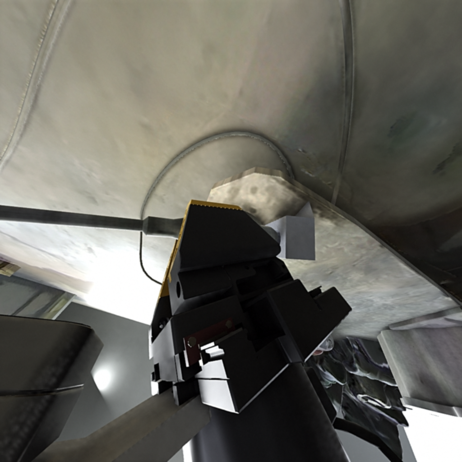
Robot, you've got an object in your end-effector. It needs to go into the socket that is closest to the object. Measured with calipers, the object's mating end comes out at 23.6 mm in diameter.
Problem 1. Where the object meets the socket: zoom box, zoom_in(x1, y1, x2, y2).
zoom_in(220, 190, 320, 290)
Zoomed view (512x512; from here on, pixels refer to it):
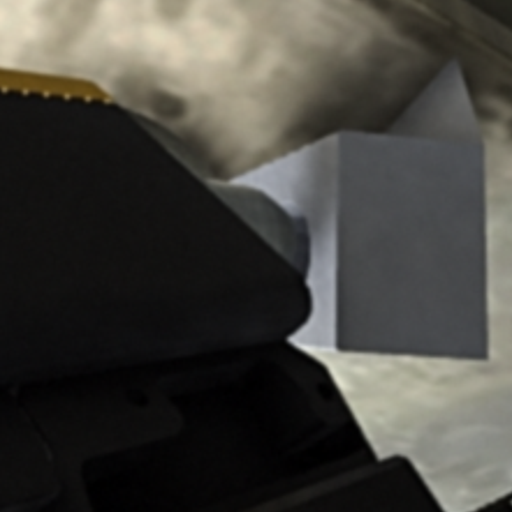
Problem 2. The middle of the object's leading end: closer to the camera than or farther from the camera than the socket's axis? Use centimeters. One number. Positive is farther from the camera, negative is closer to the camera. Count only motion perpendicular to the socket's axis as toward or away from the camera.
-0.48
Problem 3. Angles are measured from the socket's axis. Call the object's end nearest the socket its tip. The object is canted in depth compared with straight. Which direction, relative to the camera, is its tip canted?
Away from the camera
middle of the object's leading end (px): [264, 241]
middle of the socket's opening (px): [283, 256]
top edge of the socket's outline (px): [287, 199]
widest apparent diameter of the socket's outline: 113 px
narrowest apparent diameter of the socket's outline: 51 px
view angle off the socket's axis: 65°
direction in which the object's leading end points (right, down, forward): [0.84, 0.08, 0.53]
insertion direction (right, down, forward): [0.99, 0.08, 0.13]
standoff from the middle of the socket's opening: 0.69 cm
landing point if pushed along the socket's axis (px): [293, 243]
